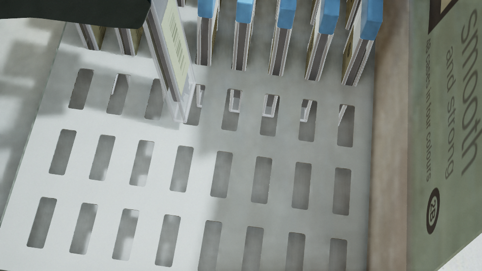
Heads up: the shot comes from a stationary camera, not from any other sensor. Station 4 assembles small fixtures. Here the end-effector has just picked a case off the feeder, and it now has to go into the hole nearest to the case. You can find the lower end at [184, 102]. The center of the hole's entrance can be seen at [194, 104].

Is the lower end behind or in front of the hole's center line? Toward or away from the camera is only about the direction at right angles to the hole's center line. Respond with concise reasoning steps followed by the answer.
Lower end at [184, 102], hole at [194, 104]
Gap along the axis ≈ 5.2 mm
Pushed straight in, it lands at [185, 109]
Its miss has a component of 4.6 px toward the viewer
Scale that way ≈ 2.37 px/mm
Offset = 4.6 / 2.37 = 1.9 mm
Answer: In front
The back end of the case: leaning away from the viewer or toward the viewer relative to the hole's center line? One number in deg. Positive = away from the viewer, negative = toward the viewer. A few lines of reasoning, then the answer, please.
Lower end at [184, 102]
50 mm back along its center line: [158, 5]
If it were straight, that would be at [178, 15]
The difference has a component of 11.1 px away from the viewer
At about 2.78 px/mm, that's 11.1 / 2.78 = 4.0 mm
Its back end leans asin(4.0 / 50) = 5° that way, so its lower end points toward the viewer
Answer: 5
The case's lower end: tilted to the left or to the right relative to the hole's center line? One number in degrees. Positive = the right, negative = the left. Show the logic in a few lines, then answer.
Lower end at [184, 102]
50 mm back along its center line: [158, 5]
If it were straight, that would be at [178, 15]
The difference has a component of 20.2 px to the left
At about 3.49 px/mm, that's 20.2 / 3.49 = 5.8 mm
Its back end leans asin(5.8 / 50) = 7° that way, so its lower end points to the right
Answer: 7
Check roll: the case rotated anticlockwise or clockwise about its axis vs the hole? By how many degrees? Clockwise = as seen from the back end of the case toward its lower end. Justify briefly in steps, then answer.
Across its lower end, its midline runs from [177, 101] to [192, 103]
Matched to the hole, that would run from [177, 101] to [192, 102]
So it's rolled about 2° clockwise
Answer: 2 degrees clockwise
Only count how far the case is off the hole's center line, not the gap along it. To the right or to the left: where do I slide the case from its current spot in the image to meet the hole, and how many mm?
To the right, 3.4 mm
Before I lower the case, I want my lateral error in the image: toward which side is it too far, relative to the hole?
The left.
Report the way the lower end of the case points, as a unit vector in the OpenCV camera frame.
[0.08, 0.51, 0.86]
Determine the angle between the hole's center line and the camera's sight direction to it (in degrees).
30
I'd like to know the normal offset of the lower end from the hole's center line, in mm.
3.9
